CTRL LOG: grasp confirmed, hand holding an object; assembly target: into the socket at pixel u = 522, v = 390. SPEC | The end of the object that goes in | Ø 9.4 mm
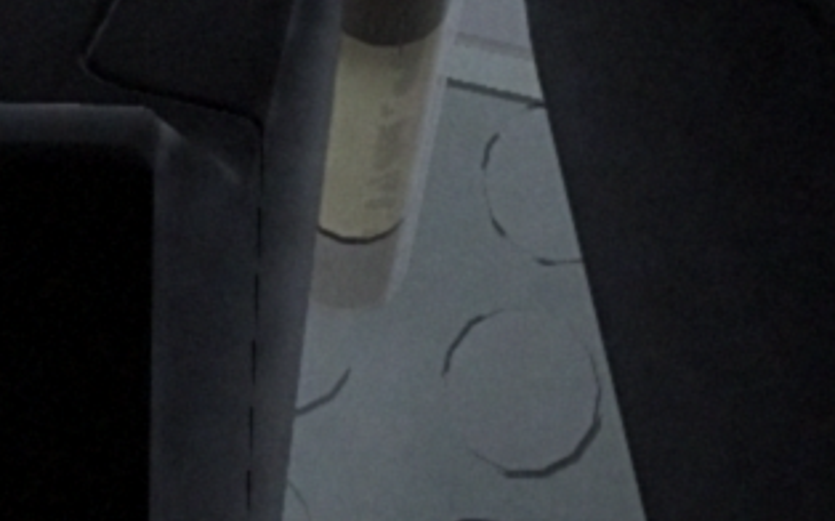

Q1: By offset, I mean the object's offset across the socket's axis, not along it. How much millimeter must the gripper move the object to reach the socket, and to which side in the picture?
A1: 13.2 mm to the right

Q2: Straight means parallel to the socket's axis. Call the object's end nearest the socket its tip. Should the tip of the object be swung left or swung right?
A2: It should be swung right.

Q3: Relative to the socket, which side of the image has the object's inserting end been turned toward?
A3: Left

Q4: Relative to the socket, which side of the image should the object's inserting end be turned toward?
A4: Right

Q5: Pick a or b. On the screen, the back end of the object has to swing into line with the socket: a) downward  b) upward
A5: a

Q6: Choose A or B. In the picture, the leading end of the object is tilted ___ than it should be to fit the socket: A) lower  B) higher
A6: A

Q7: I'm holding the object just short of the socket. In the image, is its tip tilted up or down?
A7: Down

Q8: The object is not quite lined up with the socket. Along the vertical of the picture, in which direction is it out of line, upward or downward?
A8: Upward

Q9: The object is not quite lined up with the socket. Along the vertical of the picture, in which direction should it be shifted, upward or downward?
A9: Downward
